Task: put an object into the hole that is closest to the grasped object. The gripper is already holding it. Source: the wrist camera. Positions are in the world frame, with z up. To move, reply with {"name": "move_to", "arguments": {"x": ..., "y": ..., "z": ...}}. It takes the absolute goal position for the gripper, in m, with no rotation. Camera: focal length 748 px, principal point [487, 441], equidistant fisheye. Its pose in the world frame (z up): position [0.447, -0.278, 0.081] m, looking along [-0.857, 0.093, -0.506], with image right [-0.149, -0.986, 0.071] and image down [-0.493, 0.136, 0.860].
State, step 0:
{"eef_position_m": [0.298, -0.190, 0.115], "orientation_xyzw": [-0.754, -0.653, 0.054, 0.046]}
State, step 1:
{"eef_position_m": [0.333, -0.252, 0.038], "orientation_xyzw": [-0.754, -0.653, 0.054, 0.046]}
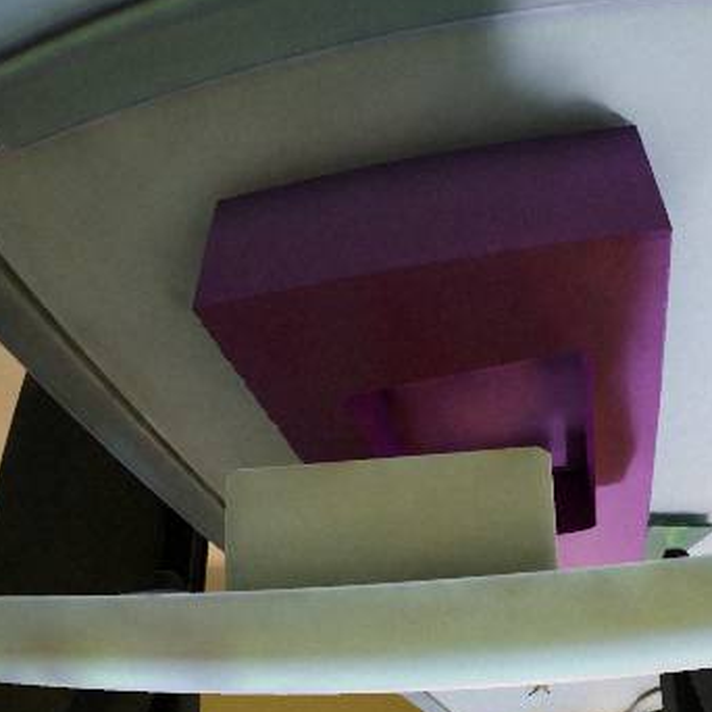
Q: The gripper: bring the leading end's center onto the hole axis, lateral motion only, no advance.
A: {"name": "move_to", "arguments": {"x": 0.311, "y": -0.261, "z": 0.038}}

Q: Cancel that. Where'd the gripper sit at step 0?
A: [0.298, -0.190, 0.115]
